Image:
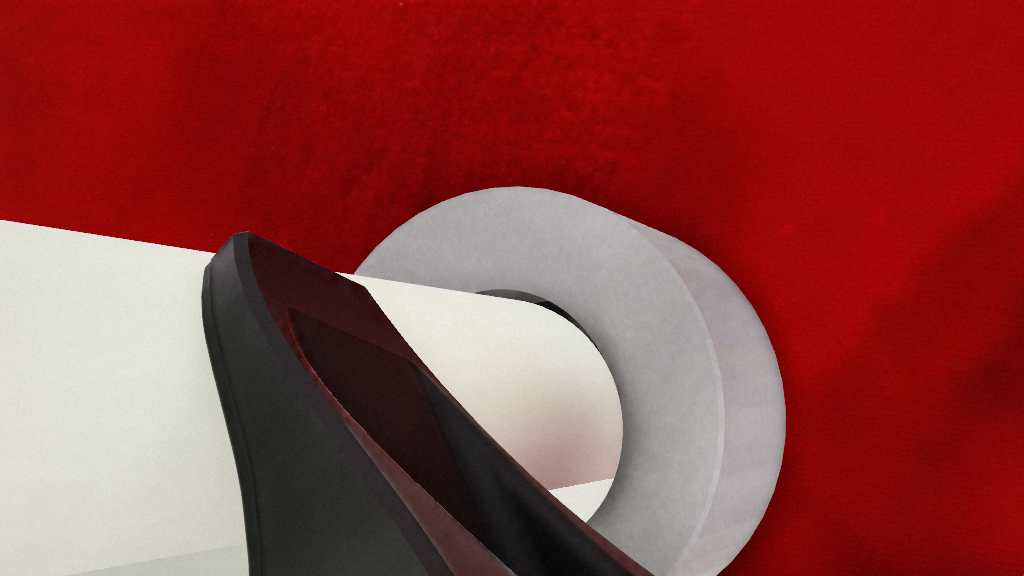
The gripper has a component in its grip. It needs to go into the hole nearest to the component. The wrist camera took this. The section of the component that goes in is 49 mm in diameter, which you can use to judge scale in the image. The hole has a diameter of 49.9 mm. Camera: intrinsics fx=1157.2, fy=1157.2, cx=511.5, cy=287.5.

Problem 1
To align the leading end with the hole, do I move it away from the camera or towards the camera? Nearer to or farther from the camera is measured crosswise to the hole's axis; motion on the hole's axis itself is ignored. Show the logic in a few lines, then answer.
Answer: Leading end at (506, 425), hole at (496, 416)
Gap along the axis ≈ 0.4 mm
Pushed straight in, it lands at (507, 425)
Its miss has a component of 11.2 px towards the camera
Scale that way ≈ 4.6 px/mm
Offset = 11.2 / 4.6 = 2.4 mm
Answer: away

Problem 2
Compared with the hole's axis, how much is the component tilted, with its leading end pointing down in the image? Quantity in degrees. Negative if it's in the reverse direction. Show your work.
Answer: Leading end at (506, 425)
50 mm back along its center line: (362, 434)
If it were straight, that would be at (362, 429)
The difference has a component of 4.7 px down in the image
At about 6.52 px/mm, that's 4.7 / 6.52 = 0.7 mm
Its rear end leans asin(0.7 / 50) = 1° that way, so its leading end points up in the image
Answer: -1

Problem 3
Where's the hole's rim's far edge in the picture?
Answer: (387, 418)

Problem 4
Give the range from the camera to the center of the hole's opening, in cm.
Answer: 22.7 cm

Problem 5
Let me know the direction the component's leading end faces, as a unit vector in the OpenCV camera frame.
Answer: [0.44, 0.08, 0.89]
